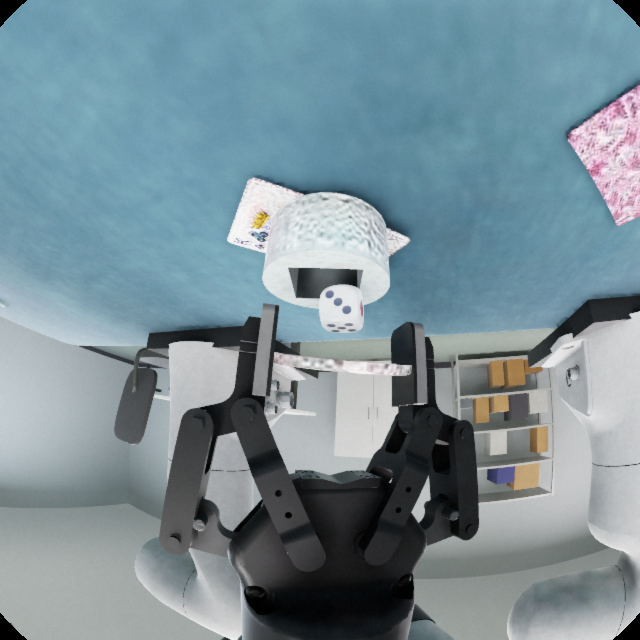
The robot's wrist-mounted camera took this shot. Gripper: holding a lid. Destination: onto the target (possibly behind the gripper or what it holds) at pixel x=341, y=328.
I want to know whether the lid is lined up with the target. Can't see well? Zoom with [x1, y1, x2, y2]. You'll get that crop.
[180, 230, 430, 480]
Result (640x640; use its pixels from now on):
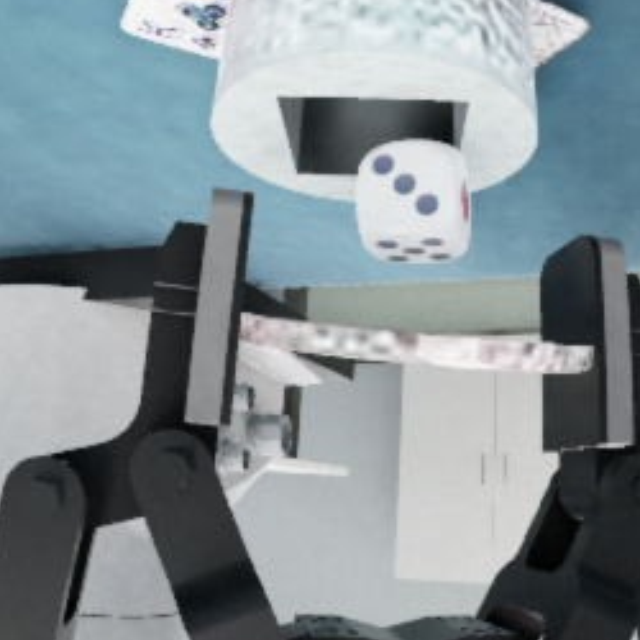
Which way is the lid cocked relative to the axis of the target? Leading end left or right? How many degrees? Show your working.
Leading end at (414, 331)
10 mm back along its center line: (408, 391)
If it were straight, that would be at (412, 391)
The difference has a component of 3.8 px left
At about 6.06 px/mm, that's 3.8 / 6.06 = 0.6 mm
Its back end leans asin(0.6 / 10) = 3° that way, so its leading end points right
=> 3 degrees right
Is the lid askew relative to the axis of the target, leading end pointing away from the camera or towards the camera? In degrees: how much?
13 degrees towards
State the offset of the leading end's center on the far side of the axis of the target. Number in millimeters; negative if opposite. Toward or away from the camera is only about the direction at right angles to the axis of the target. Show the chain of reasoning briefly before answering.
Leading end at (414, 331), target at (414, 251)
Gap along the axis ≈ 14.0 mm
Pushed straight on, it lands at (416, 252)
Its miss has a component of 0.8 px away from the camera
Scale that way ≈ 1.85 px/mm
Offset = 0.8 / 1.85 = 0.4 mm
=> 0.4
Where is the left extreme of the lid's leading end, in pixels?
(238, 314)
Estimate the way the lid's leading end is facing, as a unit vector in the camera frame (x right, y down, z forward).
[0.10, -0.99, 0.12]
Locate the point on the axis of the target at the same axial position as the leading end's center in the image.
(412, 331)
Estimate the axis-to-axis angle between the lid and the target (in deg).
13
